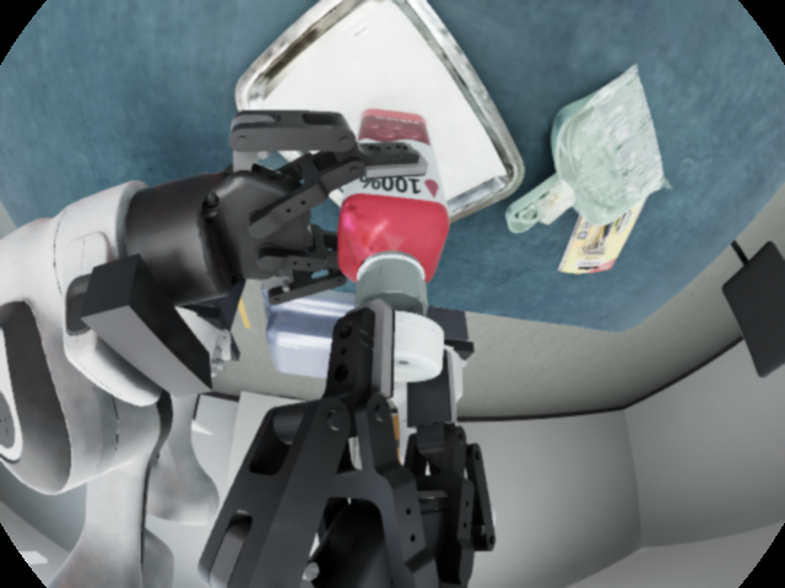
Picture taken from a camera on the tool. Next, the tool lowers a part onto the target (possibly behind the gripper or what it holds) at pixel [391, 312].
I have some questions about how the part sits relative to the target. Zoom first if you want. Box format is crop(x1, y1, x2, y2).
crop(350, 260, 490, 400)
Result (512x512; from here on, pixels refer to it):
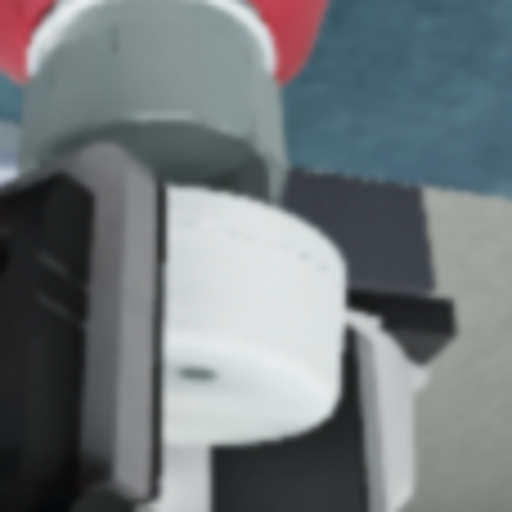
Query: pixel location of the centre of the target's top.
(152, 191)
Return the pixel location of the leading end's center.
(178, 263)
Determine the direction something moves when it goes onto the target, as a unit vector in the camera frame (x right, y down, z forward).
[0.00, -0.81, 0.58]
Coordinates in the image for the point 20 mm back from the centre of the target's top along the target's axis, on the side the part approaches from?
(151, 329)
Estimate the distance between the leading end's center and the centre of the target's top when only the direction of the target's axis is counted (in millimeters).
12.1 mm
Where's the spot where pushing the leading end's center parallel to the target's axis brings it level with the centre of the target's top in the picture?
(178, 181)
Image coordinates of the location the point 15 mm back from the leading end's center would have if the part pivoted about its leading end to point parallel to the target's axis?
(179, 375)
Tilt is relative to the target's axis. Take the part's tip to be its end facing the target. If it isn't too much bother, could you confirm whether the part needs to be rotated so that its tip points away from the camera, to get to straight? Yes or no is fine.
Yes
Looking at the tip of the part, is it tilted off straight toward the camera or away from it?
Toward
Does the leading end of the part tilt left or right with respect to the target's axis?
right
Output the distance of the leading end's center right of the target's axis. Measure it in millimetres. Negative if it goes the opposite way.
3.3
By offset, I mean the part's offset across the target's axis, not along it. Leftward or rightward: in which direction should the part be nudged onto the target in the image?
Leftward
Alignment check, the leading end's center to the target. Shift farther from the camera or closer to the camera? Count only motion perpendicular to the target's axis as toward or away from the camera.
farther
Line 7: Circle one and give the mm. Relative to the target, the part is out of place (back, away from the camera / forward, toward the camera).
Forward, toward the camera, 2.4 mm
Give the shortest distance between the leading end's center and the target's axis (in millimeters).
4.1 mm
